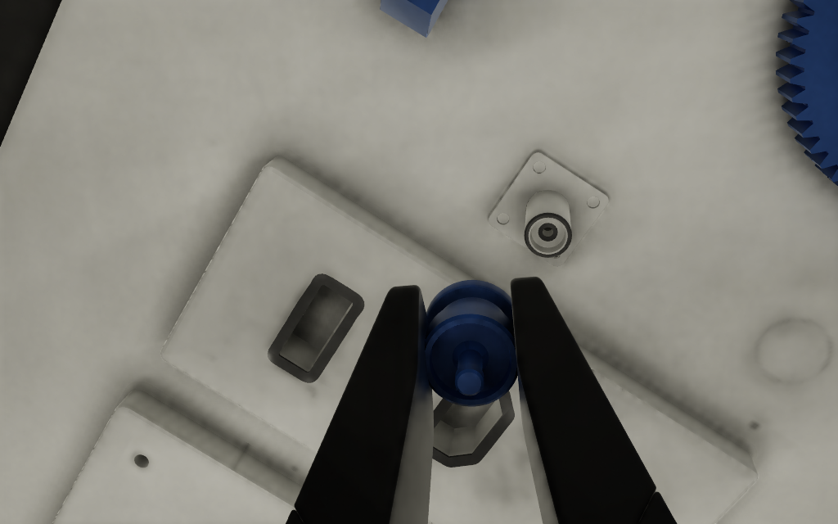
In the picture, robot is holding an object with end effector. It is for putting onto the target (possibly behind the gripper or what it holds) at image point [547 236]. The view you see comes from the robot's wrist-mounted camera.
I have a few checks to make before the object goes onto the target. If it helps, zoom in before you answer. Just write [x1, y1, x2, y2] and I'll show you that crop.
[360, 130, 680, 450]
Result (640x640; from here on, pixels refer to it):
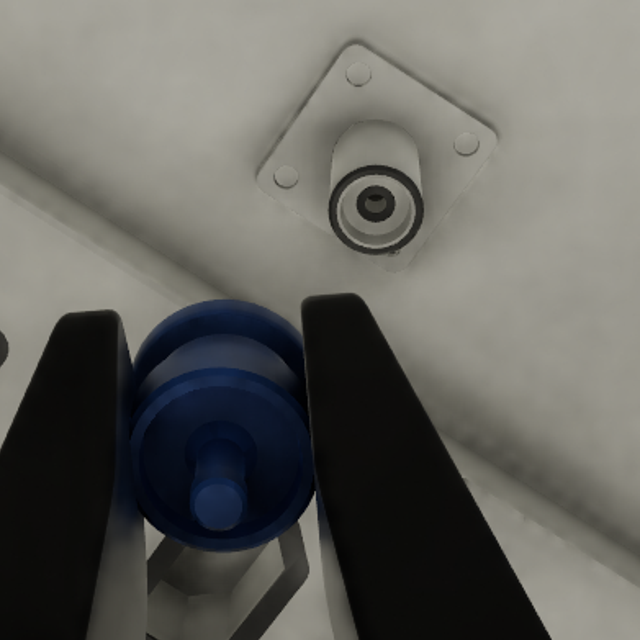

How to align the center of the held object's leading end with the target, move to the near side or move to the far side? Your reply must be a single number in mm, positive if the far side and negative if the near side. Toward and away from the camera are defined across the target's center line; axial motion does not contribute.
-5.3

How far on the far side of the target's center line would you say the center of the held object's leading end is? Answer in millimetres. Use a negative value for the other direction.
5.3

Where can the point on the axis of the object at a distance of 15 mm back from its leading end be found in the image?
[221, 463]

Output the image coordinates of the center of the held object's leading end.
[225, 388]

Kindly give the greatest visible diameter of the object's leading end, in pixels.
192

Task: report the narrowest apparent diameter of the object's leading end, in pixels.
179

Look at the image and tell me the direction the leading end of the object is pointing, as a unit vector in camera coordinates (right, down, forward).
[0.07, -0.26, 0.96]

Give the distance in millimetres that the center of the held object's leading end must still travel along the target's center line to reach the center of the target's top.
28.7 mm

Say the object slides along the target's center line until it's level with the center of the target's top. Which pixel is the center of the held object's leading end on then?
[249, 257]

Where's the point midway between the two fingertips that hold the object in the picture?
[205, 341]

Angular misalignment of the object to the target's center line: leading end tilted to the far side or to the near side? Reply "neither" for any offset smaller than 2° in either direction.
Far side

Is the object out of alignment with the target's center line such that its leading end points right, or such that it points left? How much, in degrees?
3° left

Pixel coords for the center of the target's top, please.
[375, 212]

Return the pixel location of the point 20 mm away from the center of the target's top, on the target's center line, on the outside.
[376, 294]
